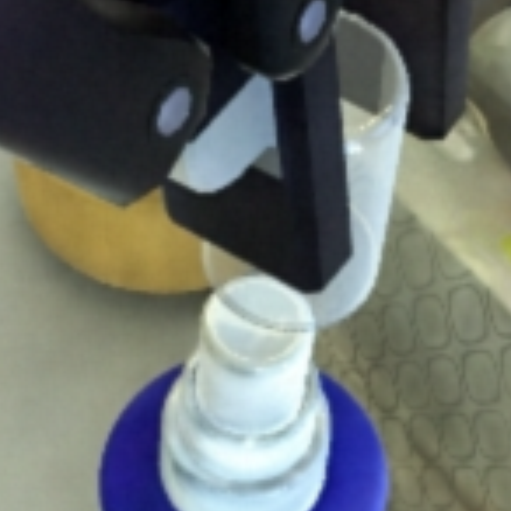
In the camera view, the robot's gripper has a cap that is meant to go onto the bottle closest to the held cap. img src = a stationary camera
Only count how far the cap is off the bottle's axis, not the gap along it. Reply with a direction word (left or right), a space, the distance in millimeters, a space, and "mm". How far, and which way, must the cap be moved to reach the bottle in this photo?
left 3.8 mm
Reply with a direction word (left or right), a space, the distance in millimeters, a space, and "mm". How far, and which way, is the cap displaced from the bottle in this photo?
right 3.8 mm
